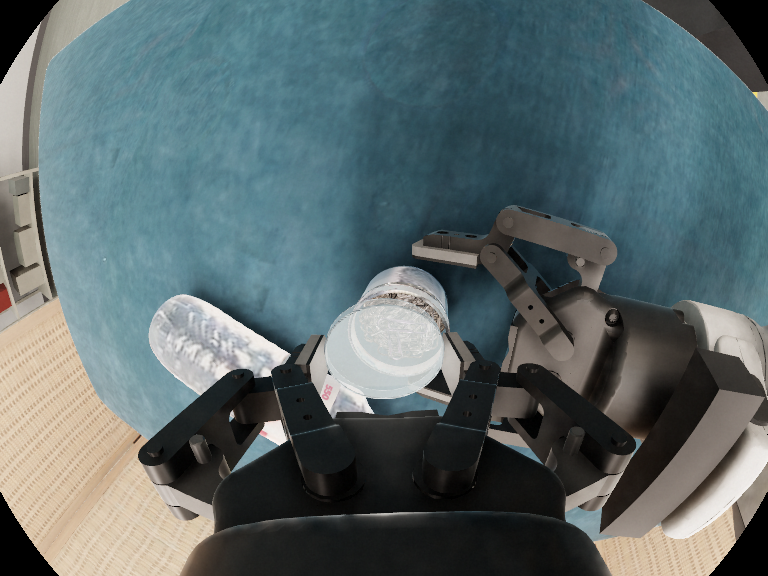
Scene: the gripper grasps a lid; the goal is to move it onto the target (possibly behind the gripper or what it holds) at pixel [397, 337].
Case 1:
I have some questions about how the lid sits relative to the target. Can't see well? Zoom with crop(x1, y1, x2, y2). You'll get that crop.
crop(270, 230, 500, 460)
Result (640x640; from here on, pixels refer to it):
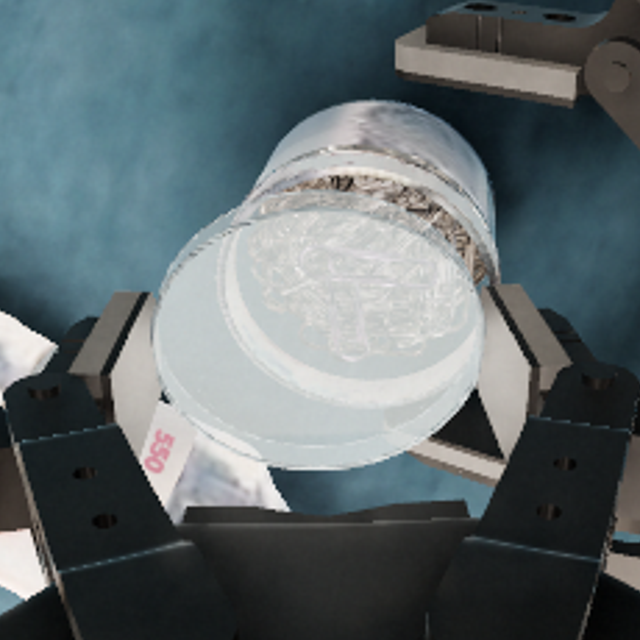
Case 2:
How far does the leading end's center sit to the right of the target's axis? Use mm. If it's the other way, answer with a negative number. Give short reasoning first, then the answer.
Leading end at x=317, y=332, target at x=355, y=299
Gap along the axis ≈ 11.8 mm
Pushed straight on, it lands at x=327, y=299
Its miss has a component of 26.3 px to the left
Scale that way ≈ 5.0 px/mm
Offset = 26.3 / 5.0 = 5.3 mm
Answer: -5.3
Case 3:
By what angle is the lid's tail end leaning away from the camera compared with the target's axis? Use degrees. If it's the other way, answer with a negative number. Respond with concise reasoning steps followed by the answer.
Leading end at x=317, y=332
10 mm back along its center line: x=318, y=366
If it were straight, that would be at x=308, y=364
The difference has a component of 0.4 px further from the camera
At about 4.35 px/mm, that's 0.4 / 4.35 = 0.1 mm
Its tail end leans asin(0.1 / 10) = 1° that way, so its leading end points nearer to the camera
Answer: 1
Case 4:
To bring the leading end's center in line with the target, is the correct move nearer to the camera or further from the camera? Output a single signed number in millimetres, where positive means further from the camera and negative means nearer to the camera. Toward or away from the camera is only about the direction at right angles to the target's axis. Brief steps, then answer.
Leading end at x=317, y=332, target at x=355, y=299
Gap along the axis ≈ 11.8 mm
Pushed straight on, it lands at x=327, y=299
Its miss has a component of 7.8 px further from the camera
Scale that way ≈ 4.16 px/mm
Offset = 7.8 / 4.16 = 1.9 mm
Answer: -1.9
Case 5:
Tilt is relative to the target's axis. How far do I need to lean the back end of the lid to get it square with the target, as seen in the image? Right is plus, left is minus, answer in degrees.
-11°
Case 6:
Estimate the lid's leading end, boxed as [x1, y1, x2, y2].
[156, 189, 477, 446]
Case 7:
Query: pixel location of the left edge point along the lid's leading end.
x=156, y=306
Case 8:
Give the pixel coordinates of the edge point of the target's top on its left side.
x=216, y=260
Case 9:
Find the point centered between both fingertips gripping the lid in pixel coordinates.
x=319, y=341
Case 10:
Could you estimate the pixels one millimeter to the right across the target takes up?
5.0
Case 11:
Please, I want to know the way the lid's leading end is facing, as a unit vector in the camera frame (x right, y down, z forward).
[-0.02, -0.44, 0.90]
